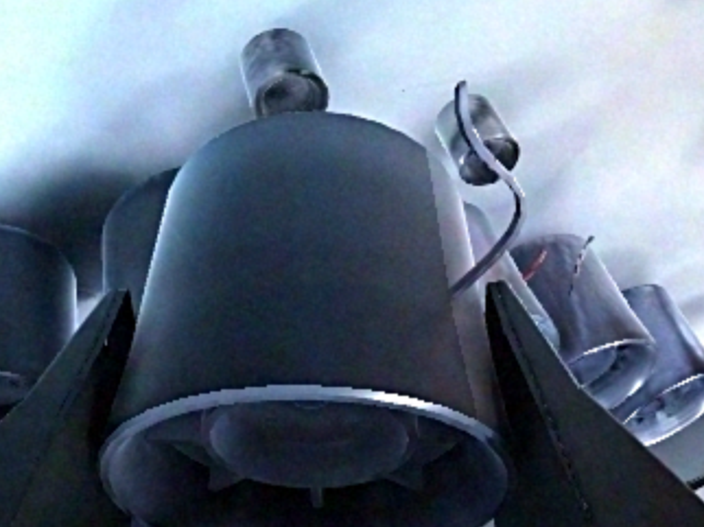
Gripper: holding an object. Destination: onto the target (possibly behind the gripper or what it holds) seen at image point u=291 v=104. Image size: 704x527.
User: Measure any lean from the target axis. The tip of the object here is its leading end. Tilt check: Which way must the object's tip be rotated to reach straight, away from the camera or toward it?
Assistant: The tip must be rotated 3° toward the camera.

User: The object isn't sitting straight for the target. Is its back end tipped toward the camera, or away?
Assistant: Toward

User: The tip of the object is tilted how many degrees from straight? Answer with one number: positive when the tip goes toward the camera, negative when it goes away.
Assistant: -3°

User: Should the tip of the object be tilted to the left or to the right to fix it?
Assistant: The tip should be tilted to the left.

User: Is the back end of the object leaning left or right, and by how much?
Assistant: Left, 13°

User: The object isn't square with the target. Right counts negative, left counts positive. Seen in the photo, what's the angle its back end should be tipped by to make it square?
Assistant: -13°

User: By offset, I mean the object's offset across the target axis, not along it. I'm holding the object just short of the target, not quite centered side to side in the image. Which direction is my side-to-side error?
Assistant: Leftward.

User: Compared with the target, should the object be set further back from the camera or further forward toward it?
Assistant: Further back

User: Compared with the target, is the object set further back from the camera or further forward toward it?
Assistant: Further forward
